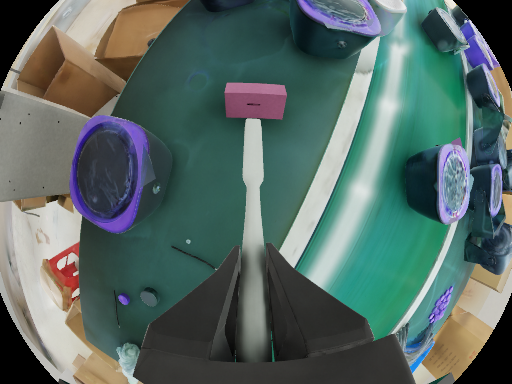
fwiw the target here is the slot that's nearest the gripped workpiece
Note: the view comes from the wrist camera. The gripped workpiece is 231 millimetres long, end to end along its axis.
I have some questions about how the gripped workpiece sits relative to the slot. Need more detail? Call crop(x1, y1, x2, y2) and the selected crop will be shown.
crop(210, 70, 310, 170)
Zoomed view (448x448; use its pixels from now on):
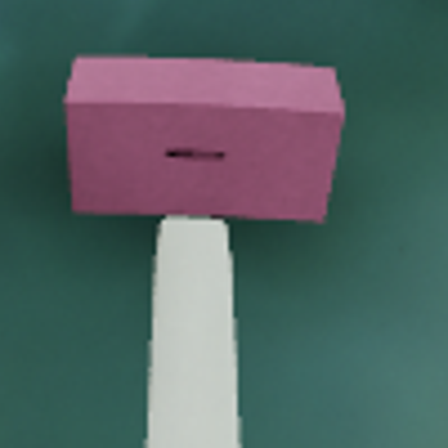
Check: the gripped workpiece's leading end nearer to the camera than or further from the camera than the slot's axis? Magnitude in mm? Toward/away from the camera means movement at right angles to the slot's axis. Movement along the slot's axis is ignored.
nearer, 1.6 mm
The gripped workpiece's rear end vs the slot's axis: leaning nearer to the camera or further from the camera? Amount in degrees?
nearer, 9 degrees
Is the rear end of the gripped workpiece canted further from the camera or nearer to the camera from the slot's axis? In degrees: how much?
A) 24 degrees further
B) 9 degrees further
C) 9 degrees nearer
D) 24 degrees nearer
C
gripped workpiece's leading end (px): (193, 219)
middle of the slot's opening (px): (195, 154)
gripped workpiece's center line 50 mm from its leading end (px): (194, 333)
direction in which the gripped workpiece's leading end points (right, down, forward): [-0.01, -0.78, 0.62]
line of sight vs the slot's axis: 34 degrees
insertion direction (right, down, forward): [0.00, -0.87, 0.50]
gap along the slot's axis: 33.2 mm
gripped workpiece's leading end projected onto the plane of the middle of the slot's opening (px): (194, 150)
